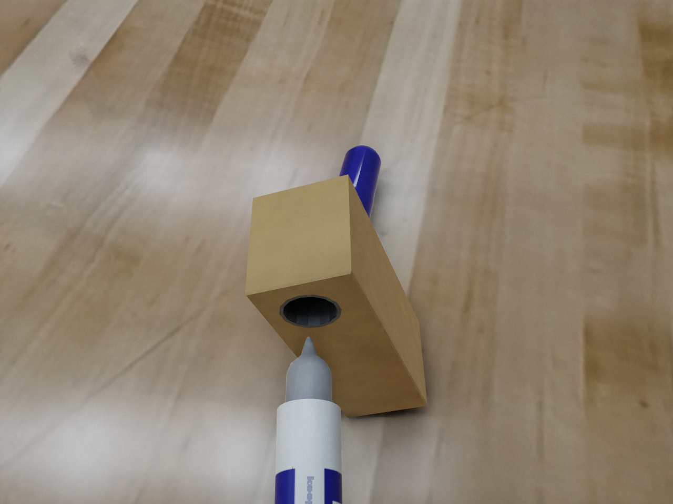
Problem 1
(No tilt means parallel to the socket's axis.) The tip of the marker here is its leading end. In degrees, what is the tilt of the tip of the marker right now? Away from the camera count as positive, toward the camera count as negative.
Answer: -4°

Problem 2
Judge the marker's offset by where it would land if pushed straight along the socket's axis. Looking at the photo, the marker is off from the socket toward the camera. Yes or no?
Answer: No

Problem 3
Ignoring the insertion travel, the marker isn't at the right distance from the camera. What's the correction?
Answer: Bring it closer to the camera.

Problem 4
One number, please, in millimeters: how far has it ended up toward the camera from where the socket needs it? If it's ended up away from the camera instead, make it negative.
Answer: -3 mm
